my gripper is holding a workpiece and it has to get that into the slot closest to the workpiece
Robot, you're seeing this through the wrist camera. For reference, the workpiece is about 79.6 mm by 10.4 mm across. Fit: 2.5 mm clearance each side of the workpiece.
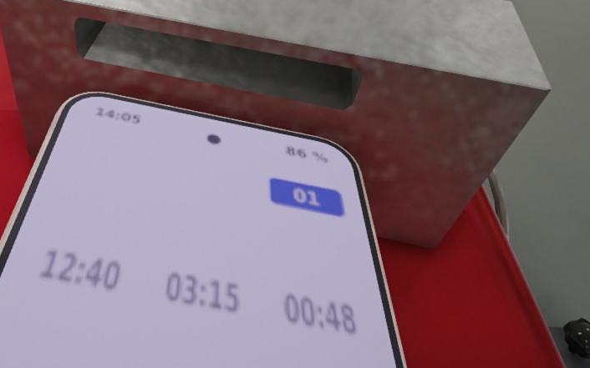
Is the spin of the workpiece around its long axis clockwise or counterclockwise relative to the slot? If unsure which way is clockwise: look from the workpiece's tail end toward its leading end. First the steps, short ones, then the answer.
Across its leading end, its midline runs from [87, 99] to [331, 150]
Matched to the slot, that would run from [87, 111] to [336, 139]
So it's rolled about 7° clockwise
Answer: Clockwise
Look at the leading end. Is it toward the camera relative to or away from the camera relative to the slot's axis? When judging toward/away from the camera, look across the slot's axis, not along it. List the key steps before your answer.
Leading end at [211, 125], slot at [212, 63]
Gap along the axis ≈ 19.1 mm
Pushed straight in, it lands at [223, 82]
Its miss has a component of 14.4 px away from the camera
Scale that way ≈ 2.61 px/mm
Offset = 14.4 / 2.61 = 5.5 mm
Answer: Away
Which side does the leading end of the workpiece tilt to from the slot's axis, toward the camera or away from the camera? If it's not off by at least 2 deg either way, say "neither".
Away
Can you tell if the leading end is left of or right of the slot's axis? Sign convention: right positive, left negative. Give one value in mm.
+4.8
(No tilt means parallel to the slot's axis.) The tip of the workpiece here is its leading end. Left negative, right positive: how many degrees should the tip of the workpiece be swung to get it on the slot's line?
7°
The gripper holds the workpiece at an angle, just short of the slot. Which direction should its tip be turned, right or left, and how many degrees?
Right, 7 degrees
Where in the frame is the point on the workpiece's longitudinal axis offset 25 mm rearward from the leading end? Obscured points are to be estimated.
[205, 196]
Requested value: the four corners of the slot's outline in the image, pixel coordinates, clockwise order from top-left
[73, 15], [365, 71], [349, 111], [77, 57]
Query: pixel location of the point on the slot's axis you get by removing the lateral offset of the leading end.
[198, 106]
